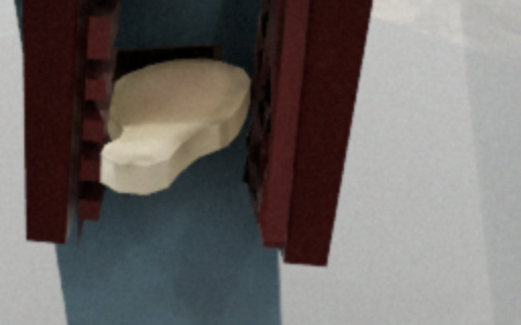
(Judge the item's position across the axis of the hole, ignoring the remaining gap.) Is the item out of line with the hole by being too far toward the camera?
Yes
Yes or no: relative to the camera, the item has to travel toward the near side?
No
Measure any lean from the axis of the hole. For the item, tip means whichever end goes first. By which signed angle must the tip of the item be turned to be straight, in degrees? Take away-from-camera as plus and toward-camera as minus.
-10.4°
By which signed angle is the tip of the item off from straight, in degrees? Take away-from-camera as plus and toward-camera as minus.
+10.4°
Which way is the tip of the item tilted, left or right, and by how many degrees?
Right, 7.2 degrees
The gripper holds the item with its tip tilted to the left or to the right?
The tip is tilted to the right.
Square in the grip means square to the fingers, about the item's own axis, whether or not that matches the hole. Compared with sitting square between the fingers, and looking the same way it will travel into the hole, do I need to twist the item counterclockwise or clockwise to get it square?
clockwise
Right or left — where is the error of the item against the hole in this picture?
Right
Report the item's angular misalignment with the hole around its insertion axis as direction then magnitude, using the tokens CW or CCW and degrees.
CCW 1.9
